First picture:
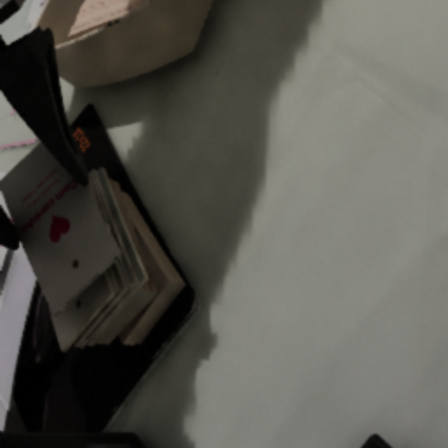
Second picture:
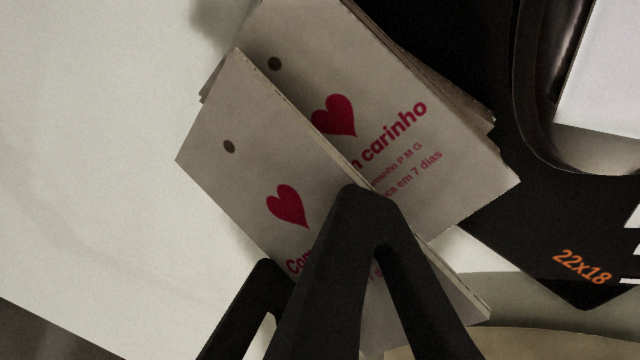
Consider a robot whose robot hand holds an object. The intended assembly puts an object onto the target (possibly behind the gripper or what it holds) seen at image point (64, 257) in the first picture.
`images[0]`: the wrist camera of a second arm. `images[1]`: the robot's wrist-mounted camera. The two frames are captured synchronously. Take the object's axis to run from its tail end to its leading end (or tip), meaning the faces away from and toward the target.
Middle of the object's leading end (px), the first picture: x=55, y=217
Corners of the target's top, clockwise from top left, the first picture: x=75, y=172, x=112, y=293, x=61, y=352, x=28, y=228
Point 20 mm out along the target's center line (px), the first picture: x=38, y=248
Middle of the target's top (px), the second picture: x=356, y=136
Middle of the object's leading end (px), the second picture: x=314, y=221
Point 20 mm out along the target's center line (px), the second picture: x=347, y=170
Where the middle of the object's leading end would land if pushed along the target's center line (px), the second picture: x=326, y=182
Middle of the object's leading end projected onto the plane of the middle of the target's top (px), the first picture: x=82, y=229

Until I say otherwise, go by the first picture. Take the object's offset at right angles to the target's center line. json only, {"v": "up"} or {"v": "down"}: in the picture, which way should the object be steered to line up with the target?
{"v": "down"}

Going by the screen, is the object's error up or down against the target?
The error is up on the screen.

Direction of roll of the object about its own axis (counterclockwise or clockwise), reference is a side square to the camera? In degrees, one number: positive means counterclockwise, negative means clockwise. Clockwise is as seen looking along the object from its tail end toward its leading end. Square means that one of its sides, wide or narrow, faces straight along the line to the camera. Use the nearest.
-29

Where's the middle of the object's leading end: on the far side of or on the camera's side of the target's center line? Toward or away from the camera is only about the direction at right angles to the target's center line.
Camera's side

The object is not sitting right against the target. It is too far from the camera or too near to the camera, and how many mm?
Too near to the camera, by 7.8 mm.

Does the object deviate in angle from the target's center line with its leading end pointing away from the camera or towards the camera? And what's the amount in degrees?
18° away

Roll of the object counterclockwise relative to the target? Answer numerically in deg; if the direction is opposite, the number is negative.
3

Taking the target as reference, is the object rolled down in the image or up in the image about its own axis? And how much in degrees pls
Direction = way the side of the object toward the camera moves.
3° up

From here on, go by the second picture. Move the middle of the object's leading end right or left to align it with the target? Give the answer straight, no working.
Right

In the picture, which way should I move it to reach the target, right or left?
right
